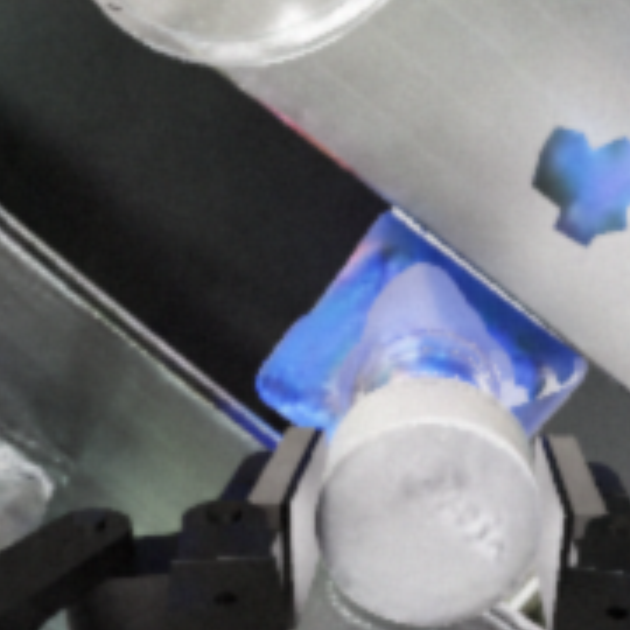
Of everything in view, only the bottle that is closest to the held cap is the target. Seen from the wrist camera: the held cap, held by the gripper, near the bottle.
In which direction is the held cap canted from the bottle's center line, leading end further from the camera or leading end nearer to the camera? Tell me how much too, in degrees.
1° nearer
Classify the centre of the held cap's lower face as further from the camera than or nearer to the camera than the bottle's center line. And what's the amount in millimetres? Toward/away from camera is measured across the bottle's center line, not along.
3.1 mm nearer
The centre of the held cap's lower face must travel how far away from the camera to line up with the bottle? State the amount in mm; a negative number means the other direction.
3.1
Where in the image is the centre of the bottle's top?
(430, 438)
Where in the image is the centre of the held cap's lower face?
(429, 476)
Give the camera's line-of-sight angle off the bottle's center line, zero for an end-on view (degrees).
20
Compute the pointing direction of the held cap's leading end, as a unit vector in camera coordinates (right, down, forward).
[-0.02, -0.30, 0.95]
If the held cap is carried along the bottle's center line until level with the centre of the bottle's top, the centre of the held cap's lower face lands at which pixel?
(430, 425)
